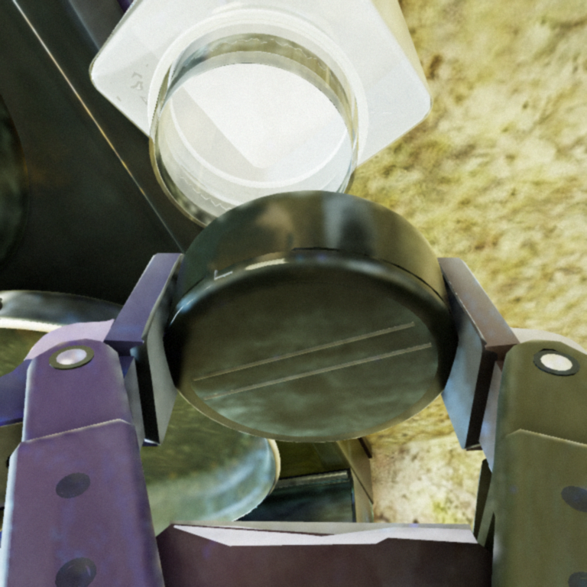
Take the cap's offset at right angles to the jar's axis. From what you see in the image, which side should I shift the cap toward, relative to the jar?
The left
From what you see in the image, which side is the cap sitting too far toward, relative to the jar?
The right
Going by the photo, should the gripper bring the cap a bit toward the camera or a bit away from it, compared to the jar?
A bit toward the camera, 12.8 mm.
